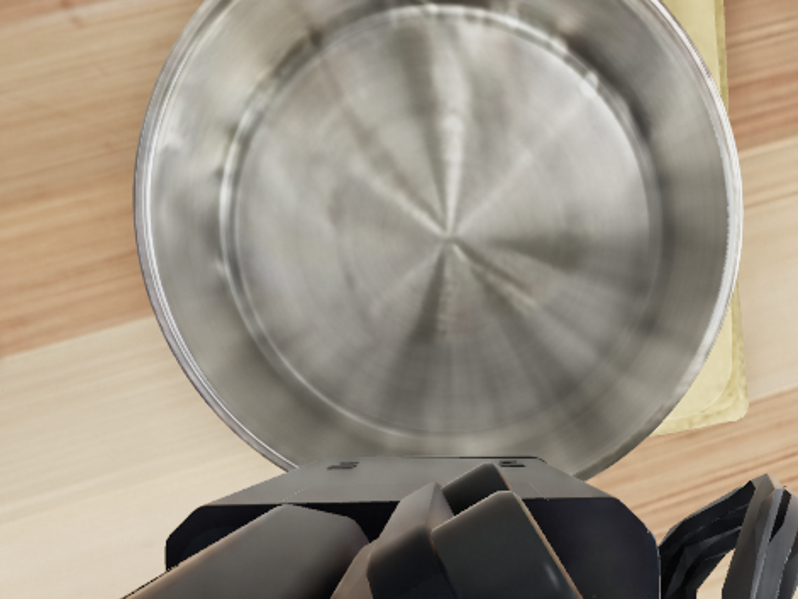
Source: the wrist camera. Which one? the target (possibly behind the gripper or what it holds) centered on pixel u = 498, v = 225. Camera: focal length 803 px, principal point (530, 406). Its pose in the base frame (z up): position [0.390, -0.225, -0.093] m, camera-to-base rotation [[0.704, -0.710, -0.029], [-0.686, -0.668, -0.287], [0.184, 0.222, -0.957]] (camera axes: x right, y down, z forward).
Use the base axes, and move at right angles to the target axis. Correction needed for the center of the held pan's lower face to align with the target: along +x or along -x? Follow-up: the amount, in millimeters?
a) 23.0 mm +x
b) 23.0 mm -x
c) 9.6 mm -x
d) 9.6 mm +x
d
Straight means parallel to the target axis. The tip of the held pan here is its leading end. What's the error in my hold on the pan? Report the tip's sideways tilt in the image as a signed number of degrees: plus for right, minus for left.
6°
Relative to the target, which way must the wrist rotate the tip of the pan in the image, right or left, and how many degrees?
Left, 6 degrees
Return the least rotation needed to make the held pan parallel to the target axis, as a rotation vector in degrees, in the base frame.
[7, 1, 0]
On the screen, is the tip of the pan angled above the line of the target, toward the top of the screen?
No
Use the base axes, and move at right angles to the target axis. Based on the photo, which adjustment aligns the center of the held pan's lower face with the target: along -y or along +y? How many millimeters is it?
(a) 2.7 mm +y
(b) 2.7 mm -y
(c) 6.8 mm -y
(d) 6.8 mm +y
c
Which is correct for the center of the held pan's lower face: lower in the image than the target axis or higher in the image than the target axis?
lower
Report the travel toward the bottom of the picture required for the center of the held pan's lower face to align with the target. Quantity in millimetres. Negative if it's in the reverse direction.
-1.8
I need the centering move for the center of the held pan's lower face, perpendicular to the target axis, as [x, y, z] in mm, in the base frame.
[9.6, -6.8, 0.0]
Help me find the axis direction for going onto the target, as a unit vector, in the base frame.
[0.00, 0.00, -1.00]
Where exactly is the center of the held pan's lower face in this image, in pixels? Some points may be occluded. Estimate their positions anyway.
(450, 234)
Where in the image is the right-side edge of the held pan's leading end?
(666, 232)
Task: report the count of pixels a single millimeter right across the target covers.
4.5
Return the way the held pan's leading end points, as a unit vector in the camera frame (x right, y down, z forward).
[-0.08, -0.15, 0.99]
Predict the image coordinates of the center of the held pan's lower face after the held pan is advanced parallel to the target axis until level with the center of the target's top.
(445, 233)
